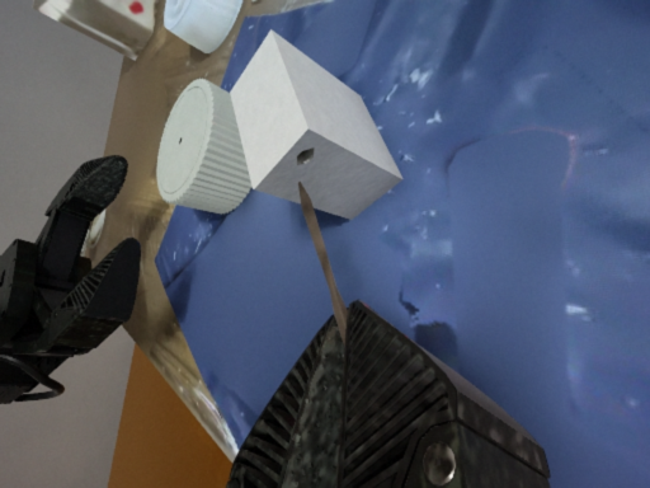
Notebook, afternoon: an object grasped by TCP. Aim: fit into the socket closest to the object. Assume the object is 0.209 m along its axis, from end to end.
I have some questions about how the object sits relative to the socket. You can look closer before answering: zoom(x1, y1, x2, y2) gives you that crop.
zoom(230, 110, 360, 240)
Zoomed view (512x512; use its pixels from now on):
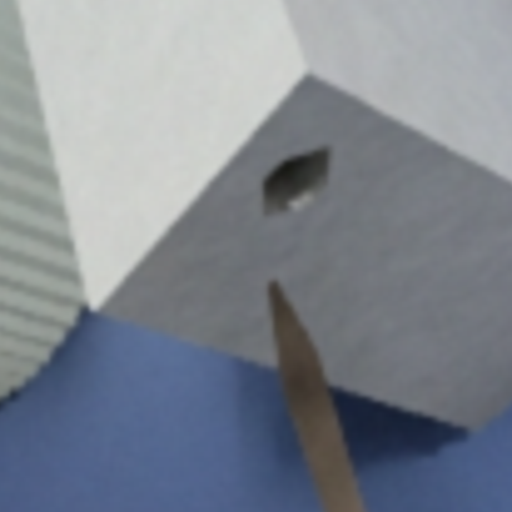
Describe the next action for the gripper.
Shift the object 5.0 mm right and 6.9 mm closer to the camera. Then push it straight in.
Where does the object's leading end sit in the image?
(272, 283)
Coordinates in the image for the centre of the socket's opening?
(296, 182)
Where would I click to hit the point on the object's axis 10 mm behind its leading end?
(299, 368)
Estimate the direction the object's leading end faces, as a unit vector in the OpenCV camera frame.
[-0.28, -0.84, 0.47]
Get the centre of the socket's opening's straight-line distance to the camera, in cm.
12.0 cm
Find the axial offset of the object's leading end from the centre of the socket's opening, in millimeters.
4.4
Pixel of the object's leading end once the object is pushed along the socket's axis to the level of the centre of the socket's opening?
(260, 248)
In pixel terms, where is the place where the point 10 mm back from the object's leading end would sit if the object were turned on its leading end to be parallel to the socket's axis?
(299, 369)
